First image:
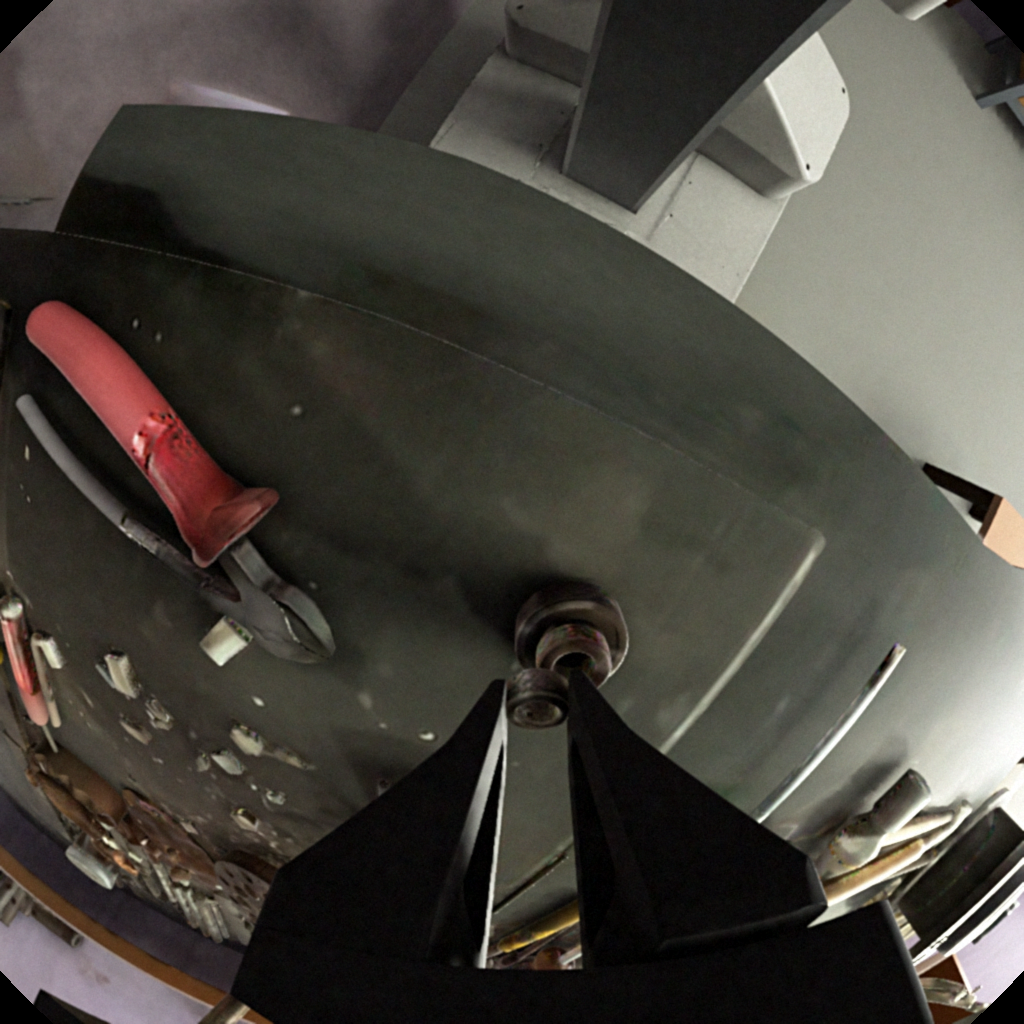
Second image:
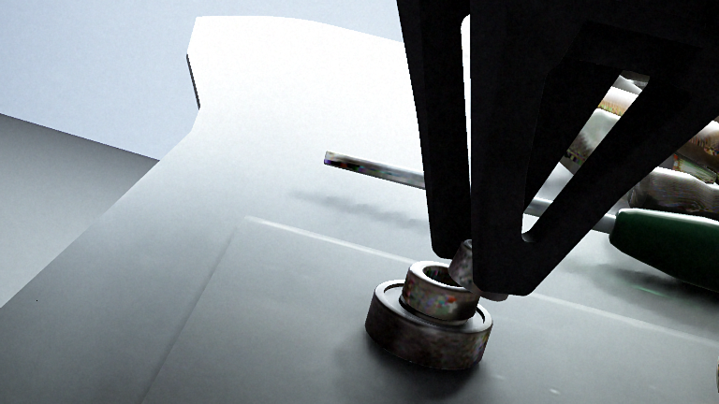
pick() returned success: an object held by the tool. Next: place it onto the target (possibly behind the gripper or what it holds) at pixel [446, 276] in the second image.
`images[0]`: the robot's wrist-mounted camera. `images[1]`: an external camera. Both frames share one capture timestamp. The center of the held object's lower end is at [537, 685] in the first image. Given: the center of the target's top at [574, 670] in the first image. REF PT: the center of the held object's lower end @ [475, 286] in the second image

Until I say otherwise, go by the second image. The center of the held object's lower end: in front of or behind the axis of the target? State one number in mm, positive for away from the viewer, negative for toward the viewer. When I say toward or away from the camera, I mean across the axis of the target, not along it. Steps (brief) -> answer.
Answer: The second image: leading end at [475, 286], target at [446, 276]
The first image: leading end at [537, 685], target at [574, 670]
Let g be the gap along the axis, d the offset away from the second image's camera, and s the offset to the right in the second image
s ≈ 7.6 mm
In the second image it looks -0.3 mm out along the axis: 0.94 g + 0.33 d = -0.3
In the first image it looks -9.8 mm across the axis (right is positive): 0.76 d - 0.65 s = -9.8
Solving: g = 1.9 mm, d = -6.4 mm
So: -6.4
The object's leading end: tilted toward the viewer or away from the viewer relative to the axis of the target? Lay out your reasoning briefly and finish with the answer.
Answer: If it were straight, the object would be seen about 71° from end-on
It's seen about 76° from end-on
Its rear end leans 76 - 71 = 5° away from the viewer, so its leading end points toward the viewer
So: toward
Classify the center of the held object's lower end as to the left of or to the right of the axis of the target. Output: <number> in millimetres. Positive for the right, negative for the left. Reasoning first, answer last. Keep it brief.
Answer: Leading end at [475, 286], target at [446, 276]
Gap along the axis ≈ 1.9 mm
Pushed straight on, it lands at [473, 293]
Its miss has a component of 31.5 px to the right
Scale that way ≈ 4.11 px/mm
Offset = 31.5 / 4.11 = 7.7 mm
So: +7.7
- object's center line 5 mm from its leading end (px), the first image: [537, 702]
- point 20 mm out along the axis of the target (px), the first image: [582, 727]
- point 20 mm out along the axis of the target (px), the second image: [468, 201]
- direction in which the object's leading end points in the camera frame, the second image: [-0.43, 0.88, 0.22]
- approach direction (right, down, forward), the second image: [-0.25, 0.92, 0.30]
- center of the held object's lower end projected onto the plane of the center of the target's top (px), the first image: [536, 681]
